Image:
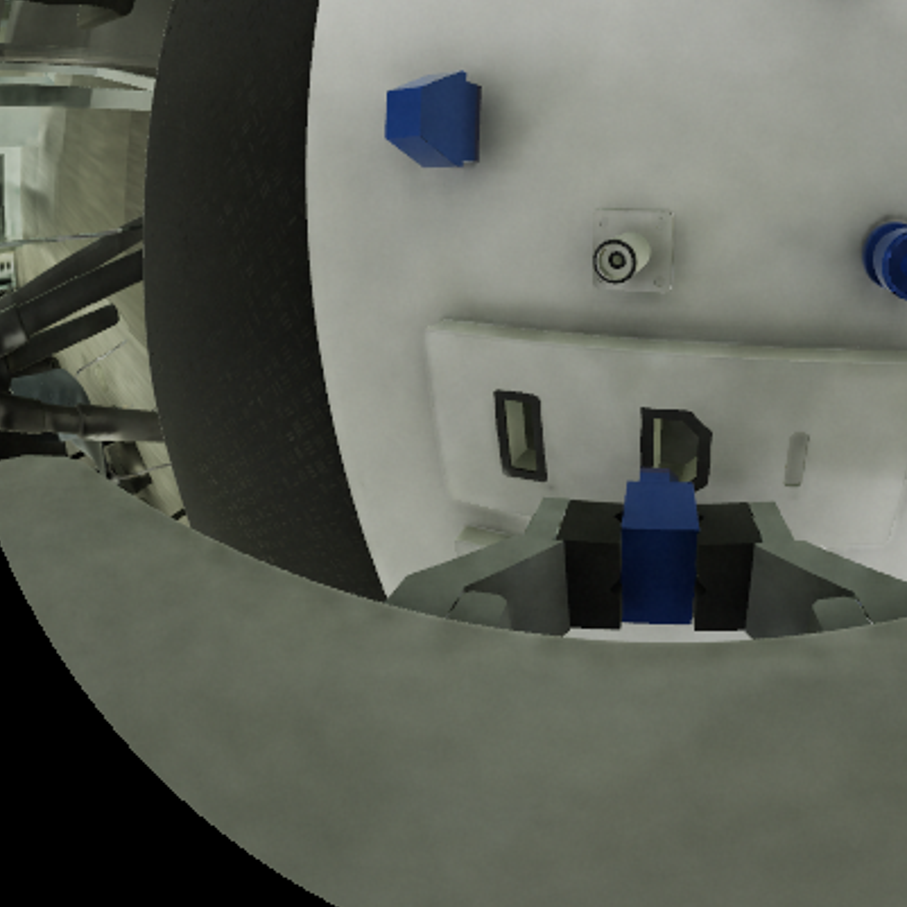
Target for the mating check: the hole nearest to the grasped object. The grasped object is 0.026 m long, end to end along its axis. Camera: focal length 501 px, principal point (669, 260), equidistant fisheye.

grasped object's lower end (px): (658, 502)
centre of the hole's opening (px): (674, 456)
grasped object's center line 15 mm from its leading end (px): (658, 543)
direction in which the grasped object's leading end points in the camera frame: [-0.02, -0.05, 1.00]

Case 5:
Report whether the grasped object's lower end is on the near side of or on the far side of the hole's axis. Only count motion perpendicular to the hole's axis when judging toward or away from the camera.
far side

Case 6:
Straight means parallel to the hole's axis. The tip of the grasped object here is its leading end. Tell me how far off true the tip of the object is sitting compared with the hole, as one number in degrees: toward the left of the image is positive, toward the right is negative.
8°

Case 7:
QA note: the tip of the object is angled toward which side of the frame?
Left

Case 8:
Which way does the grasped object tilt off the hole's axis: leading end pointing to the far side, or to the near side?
far side

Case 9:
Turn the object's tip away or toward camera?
toward
